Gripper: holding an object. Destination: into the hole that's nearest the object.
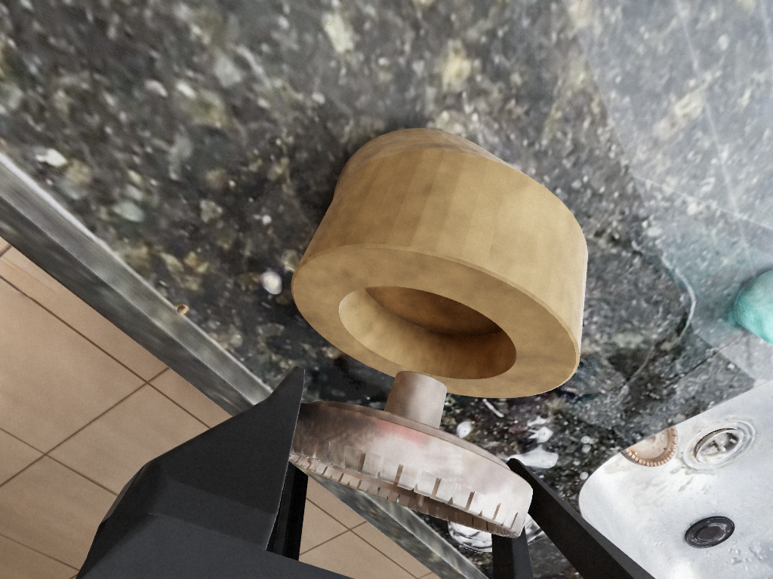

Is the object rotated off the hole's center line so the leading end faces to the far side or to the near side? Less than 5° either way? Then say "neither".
neither
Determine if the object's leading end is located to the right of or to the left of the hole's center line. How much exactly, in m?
right, 0.0040 m
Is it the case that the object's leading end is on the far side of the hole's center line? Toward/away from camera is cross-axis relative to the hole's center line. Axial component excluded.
no
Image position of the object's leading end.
(421, 381)
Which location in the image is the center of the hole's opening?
(423, 339)
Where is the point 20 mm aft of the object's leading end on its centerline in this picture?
(406, 436)
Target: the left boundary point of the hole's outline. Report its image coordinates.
(338, 313)
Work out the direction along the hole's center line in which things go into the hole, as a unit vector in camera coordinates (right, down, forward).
[0.31, -0.81, 0.50]
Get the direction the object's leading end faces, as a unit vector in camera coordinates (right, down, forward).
[0.30, -0.82, 0.48]
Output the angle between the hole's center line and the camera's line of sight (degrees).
65.0°
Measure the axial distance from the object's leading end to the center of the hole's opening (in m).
0.0206 m
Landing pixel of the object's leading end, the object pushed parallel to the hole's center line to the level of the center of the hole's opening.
(435, 332)
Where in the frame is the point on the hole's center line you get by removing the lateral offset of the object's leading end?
(409, 386)
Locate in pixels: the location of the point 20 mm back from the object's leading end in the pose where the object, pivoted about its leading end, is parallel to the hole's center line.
(405, 436)
